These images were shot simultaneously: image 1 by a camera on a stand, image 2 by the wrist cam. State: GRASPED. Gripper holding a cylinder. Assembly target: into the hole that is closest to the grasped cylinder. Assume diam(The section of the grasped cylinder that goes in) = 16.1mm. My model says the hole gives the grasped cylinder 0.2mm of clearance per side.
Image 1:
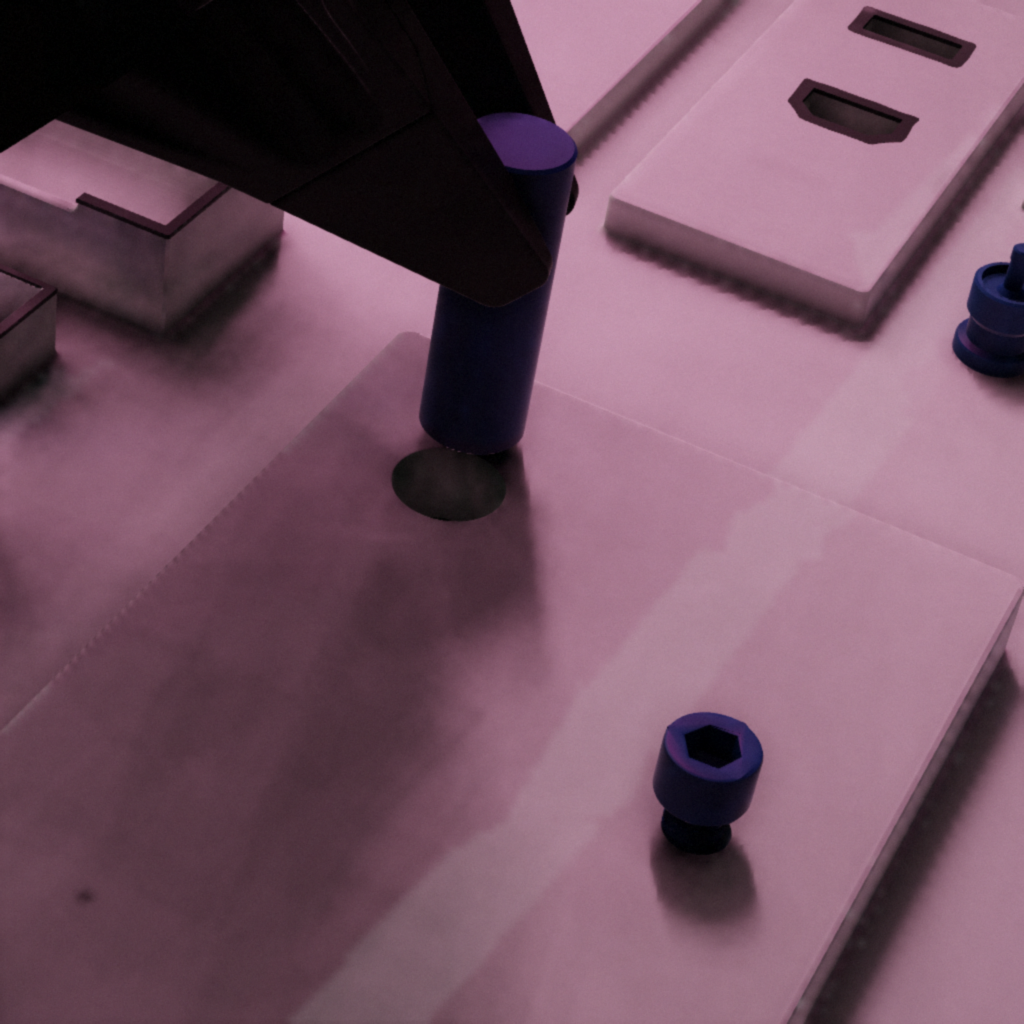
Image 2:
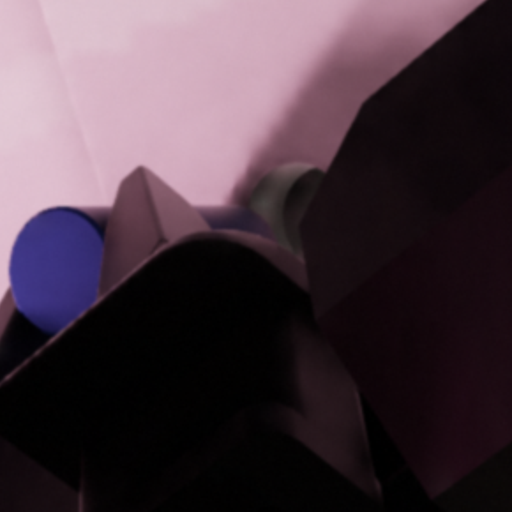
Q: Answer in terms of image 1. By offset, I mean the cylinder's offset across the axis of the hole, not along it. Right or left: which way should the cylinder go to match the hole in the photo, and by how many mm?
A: Left, 2.0 mm
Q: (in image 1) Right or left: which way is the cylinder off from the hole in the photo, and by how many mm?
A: Right, 2.0 mm
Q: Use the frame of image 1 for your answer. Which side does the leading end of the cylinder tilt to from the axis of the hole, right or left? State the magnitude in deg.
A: 1° left
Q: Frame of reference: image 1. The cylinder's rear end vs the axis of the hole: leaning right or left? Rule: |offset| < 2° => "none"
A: none
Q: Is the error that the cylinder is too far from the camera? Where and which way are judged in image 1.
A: Yes
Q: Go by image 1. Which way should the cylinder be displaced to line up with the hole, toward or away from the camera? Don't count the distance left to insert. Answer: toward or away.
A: toward
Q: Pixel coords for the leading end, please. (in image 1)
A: [471, 423]
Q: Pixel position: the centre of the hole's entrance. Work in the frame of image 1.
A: [448, 483]
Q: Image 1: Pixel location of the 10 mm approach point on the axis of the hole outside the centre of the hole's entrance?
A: [456, 430]
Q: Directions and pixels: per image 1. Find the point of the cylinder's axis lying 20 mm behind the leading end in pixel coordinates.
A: [491, 314]
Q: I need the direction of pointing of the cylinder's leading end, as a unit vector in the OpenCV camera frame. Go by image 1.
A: [-0.15, 0.77, 0.62]
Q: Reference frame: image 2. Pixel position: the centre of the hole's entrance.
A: [296, 219]
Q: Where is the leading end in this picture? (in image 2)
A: [234, 258]
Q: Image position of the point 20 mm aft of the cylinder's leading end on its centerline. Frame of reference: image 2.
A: [170, 262]
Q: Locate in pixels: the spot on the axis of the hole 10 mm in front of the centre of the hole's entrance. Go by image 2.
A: [270, 220]
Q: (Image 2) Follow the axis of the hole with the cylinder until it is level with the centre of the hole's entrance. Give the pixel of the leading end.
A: [244, 257]
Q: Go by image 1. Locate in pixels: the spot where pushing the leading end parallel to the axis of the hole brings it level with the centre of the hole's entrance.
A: [468, 442]
